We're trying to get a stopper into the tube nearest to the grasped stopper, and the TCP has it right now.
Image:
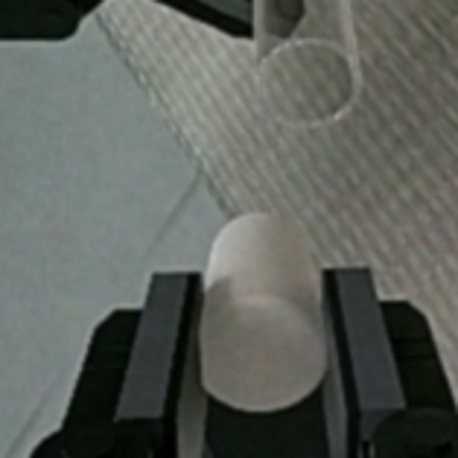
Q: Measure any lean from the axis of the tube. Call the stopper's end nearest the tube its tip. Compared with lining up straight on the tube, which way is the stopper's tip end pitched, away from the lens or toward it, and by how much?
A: Away from the lens, 14°
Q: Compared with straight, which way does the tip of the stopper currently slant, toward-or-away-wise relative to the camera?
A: Away from the camera
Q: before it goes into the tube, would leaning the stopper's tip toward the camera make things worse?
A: no
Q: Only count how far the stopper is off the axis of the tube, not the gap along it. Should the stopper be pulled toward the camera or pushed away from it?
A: pulled
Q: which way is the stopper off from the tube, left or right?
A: left
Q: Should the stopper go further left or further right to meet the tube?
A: right
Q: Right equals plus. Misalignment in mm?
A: -9.8 mm
